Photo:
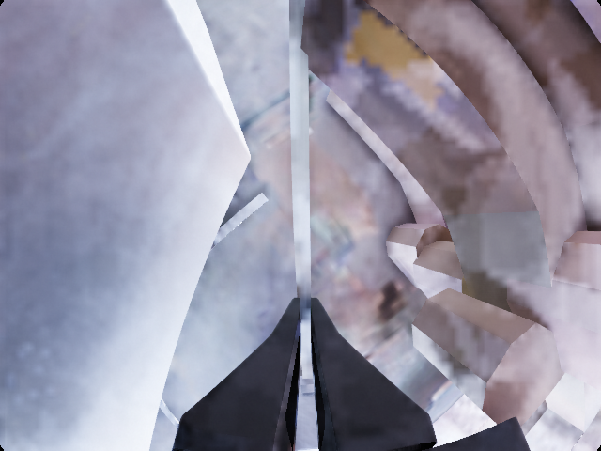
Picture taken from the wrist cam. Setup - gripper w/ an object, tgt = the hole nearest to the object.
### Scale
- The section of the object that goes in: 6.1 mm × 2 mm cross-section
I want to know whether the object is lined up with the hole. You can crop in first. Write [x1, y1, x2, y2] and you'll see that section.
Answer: [270, 330, 370, 430]
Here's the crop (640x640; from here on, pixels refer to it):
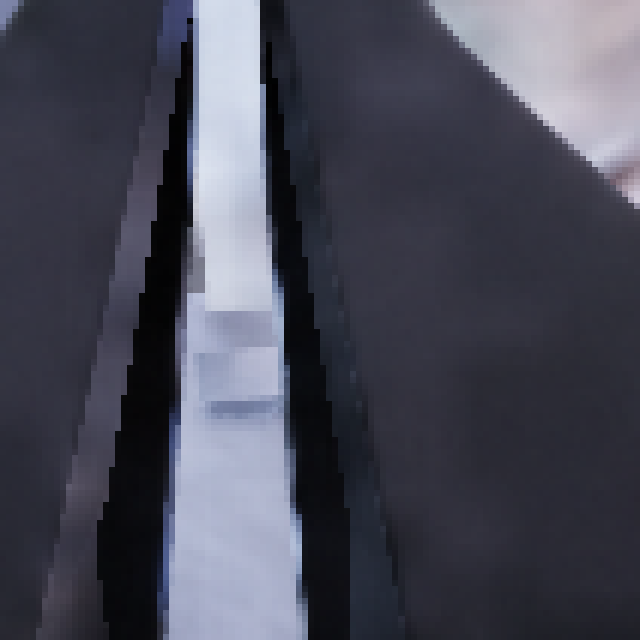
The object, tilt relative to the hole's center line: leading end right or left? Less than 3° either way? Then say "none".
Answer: none
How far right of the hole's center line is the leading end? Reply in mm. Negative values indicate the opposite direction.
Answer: -2.0
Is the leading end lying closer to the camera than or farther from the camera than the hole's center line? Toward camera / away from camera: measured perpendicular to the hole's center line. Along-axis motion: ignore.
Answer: Farther
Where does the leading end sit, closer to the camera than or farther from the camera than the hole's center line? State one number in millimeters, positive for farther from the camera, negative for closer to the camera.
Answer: 4.3
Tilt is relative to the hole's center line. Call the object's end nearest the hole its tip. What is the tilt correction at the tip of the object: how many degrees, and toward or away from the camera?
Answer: 3° away from the camera
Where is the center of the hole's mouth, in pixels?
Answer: [262, 381]
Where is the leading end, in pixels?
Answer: [241, 301]
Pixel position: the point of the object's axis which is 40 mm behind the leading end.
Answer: [237, 14]
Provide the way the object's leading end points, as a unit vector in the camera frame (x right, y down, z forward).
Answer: [0.03, 0.92, 0.39]
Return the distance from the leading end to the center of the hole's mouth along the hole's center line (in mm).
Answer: 8.3 mm
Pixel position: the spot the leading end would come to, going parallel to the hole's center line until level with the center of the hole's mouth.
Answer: [241, 343]
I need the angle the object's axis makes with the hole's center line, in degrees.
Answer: 3°
